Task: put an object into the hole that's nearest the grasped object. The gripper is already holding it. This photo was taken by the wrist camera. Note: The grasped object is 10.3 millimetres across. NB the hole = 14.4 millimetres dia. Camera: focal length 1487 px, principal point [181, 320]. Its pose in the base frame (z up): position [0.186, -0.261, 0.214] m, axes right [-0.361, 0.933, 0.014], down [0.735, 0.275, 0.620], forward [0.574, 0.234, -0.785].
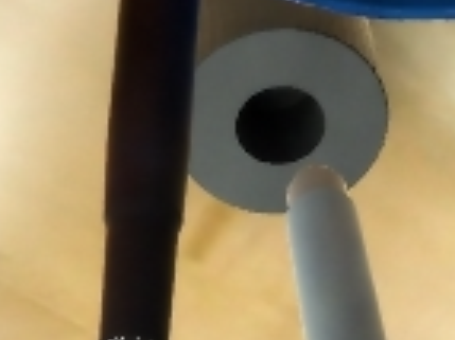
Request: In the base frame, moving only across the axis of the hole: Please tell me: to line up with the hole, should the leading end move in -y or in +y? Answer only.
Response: -y
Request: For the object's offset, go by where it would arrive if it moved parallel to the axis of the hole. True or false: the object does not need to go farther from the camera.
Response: False
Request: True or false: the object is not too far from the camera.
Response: True
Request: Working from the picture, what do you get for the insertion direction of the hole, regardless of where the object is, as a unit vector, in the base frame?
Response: [0.00, 0.00, -1.00]
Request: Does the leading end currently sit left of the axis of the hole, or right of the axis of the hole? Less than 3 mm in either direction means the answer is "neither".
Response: Right
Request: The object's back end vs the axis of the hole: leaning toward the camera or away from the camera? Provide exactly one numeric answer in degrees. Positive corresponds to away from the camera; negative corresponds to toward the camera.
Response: 0
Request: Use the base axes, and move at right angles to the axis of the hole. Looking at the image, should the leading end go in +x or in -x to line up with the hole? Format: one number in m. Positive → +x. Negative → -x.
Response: 0.0039
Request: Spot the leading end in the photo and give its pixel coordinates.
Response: [311, 163]
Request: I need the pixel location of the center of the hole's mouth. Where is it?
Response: [280, 126]
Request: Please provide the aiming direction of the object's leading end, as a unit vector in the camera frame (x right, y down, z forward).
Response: [-0.03, -0.61, 0.79]
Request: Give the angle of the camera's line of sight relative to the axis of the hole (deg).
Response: 31°
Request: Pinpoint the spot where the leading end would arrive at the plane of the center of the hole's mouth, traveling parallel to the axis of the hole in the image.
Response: [303, 110]
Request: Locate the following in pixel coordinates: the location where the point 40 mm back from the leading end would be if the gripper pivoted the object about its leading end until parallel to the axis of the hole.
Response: [336, 329]
